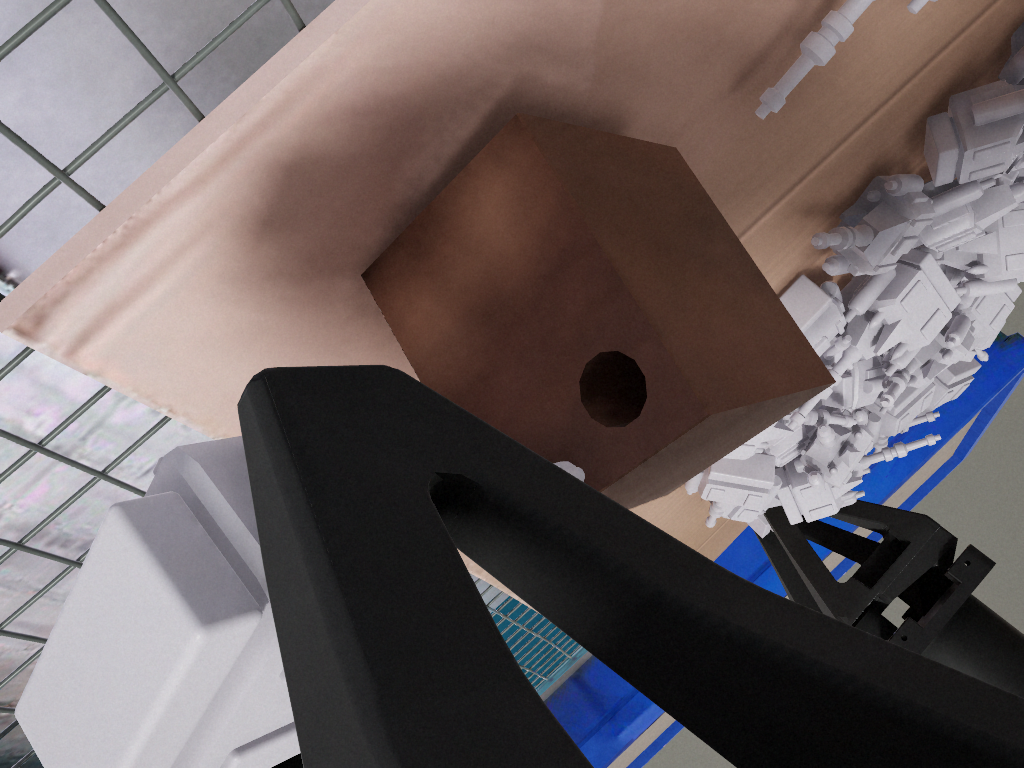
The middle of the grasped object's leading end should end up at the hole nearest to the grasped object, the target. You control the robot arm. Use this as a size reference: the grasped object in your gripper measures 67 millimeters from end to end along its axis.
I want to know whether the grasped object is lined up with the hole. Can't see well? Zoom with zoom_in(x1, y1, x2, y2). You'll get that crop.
zoom_in(470, 320, 810, 660)
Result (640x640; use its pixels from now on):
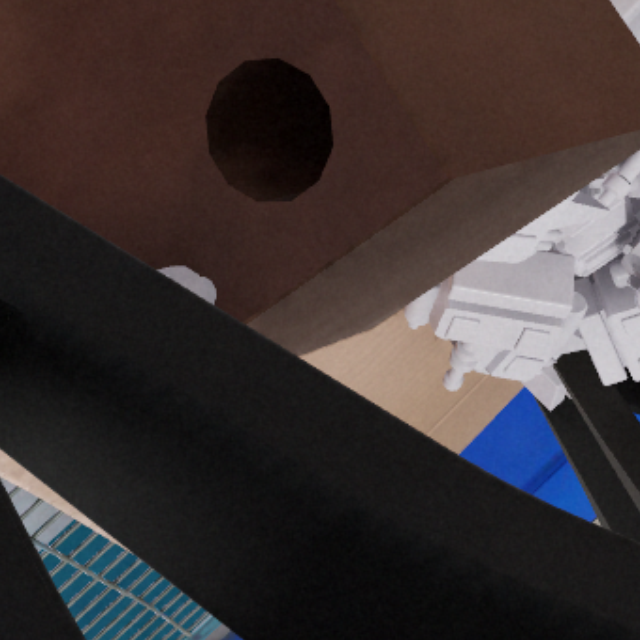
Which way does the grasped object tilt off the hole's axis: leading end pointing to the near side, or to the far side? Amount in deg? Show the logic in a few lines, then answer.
If it were straight, the grasped object would be seen about 33° from end-on
It's seen about 34° from end-on
Its tail end leans 34 - 33 = 1° to the far side, so its leading end points to the near side
So: 1° to the near side
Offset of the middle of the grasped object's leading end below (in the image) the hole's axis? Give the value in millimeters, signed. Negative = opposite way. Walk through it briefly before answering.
Leading end at (202,292), hole at (268,130)
Gap along the axis ≈ 10.7 mm
Pushed straight in, it lands at (282,268)
Its miss has a component of 137.7 px toward the bottom of the picture
Scale that way ≈ 14.43 px/mm
Offset = 137.7 / 14.43 = 9.5 mm
So: 9.5
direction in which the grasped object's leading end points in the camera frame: [0.59, -0.09, 0.80]
